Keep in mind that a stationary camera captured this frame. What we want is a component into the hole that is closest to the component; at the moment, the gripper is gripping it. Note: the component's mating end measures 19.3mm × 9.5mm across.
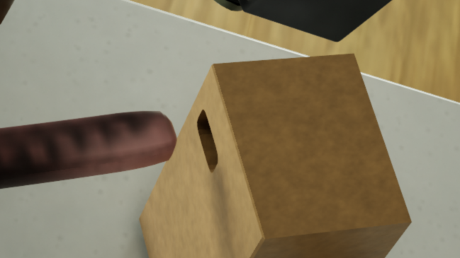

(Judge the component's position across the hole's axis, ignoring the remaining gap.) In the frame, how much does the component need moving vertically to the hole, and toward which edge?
3.6 mm, toward the bottom edge

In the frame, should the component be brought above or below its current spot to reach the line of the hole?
Below

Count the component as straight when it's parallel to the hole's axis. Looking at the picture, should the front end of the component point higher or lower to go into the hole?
lower

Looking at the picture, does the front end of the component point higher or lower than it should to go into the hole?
higher

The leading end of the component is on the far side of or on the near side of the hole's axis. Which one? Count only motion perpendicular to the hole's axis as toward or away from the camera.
near side

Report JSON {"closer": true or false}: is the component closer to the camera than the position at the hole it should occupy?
{"closer": true}

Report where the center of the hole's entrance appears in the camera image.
x=207, y=141

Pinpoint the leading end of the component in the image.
x=172, y=133

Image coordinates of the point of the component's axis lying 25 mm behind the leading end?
x=100, y=145

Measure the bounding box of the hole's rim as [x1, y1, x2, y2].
[197, 109, 217, 172]

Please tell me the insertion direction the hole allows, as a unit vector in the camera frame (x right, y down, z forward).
[0.93, -0.08, 0.37]

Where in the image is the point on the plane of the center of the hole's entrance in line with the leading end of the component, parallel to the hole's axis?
x=208, y=130

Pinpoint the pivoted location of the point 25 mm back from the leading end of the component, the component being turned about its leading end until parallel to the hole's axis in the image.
x=99, y=140
